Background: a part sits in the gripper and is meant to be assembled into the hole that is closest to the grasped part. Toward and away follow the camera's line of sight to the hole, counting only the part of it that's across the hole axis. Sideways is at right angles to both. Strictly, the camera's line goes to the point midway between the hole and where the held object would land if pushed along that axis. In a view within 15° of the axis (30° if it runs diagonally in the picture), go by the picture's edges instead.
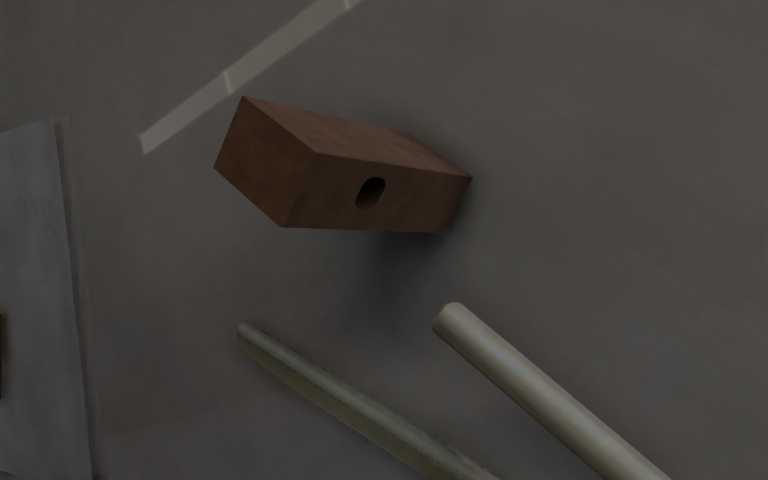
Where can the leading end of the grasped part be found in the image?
[443, 314]
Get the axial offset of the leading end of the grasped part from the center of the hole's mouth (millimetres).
29.1
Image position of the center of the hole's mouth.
[370, 193]
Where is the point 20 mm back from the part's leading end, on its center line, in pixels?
[530, 386]
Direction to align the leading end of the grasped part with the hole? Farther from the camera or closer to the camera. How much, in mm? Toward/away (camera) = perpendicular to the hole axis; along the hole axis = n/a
0.4 mm farther
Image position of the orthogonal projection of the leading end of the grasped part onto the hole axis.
[477, 274]
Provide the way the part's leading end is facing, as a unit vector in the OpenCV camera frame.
[-0.66, -0.53, 0.53]
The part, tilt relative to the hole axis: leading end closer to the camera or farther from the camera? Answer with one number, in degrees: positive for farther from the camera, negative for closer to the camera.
1
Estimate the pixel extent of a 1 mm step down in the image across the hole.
5.0
